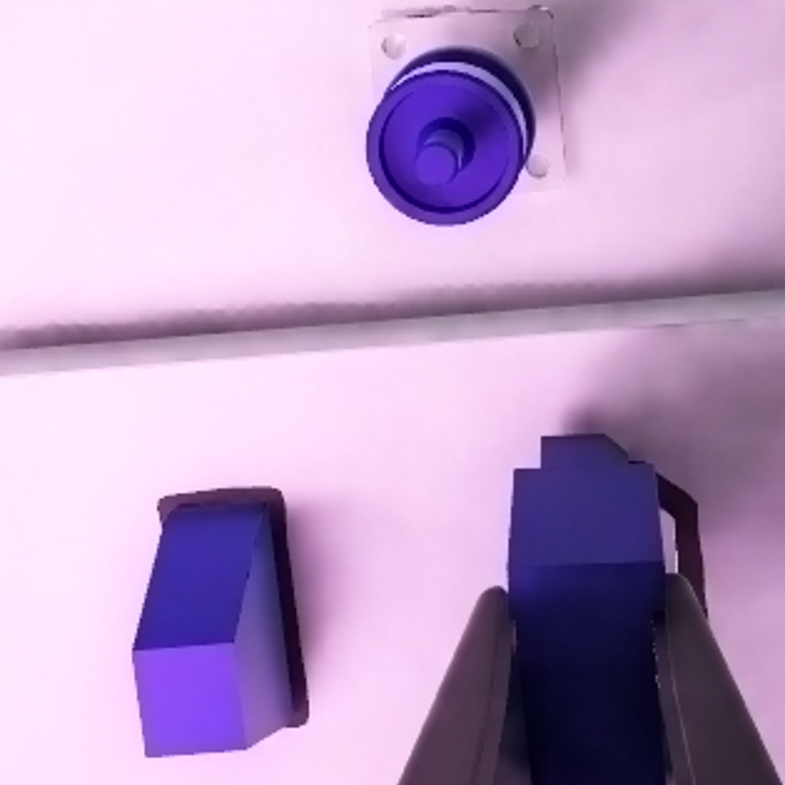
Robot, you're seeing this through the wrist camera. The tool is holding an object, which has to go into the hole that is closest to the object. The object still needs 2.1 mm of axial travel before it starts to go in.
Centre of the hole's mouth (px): [627, 579]
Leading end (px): [587, 516]
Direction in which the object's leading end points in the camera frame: [-0.01, -0.26, 0.97]
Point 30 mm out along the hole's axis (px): [636, 748]
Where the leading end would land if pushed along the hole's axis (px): [587, 507]
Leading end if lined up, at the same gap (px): [628, 589]
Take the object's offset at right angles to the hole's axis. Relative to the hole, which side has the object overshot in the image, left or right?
Left
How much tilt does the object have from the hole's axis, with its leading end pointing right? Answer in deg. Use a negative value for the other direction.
-1
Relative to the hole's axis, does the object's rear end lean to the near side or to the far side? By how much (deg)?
Far side, 6°
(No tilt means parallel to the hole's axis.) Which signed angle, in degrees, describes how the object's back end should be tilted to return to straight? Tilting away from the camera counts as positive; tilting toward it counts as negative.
-6°
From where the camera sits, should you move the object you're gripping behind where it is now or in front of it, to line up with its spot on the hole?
Behind
